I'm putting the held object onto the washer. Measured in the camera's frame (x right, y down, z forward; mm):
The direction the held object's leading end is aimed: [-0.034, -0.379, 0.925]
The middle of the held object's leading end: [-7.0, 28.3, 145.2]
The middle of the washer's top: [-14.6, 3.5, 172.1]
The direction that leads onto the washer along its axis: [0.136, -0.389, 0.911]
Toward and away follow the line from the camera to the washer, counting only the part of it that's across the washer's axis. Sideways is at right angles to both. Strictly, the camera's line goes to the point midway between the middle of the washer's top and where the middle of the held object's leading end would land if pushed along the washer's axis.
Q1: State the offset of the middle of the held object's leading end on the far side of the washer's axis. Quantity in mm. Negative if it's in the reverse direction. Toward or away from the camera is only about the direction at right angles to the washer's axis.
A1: 7.1
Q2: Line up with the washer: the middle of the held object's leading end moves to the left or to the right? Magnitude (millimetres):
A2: Left, 15.8 mm
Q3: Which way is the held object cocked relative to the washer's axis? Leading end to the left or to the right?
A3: Left
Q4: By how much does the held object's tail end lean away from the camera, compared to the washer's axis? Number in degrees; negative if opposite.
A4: -4
